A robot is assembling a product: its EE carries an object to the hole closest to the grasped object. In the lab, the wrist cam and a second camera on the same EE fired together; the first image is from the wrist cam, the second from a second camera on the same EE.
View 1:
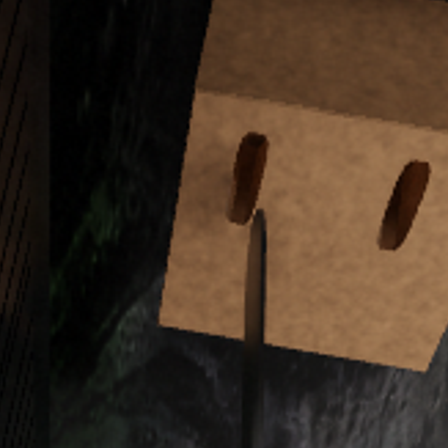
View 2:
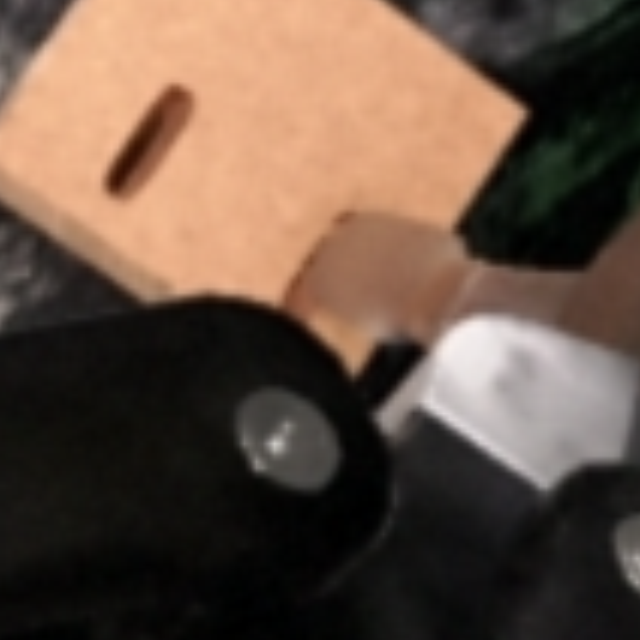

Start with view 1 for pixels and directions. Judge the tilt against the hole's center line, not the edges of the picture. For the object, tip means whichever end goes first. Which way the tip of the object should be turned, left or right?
It should be turned to the right.

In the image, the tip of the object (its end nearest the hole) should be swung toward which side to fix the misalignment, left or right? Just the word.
right

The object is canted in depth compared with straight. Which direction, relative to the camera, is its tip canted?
Away from the camera

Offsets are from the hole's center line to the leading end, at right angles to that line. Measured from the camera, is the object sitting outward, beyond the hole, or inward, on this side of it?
Outward

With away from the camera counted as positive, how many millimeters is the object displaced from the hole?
1.1 mm

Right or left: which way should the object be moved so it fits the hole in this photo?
left

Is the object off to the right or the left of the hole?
It's off to the right.
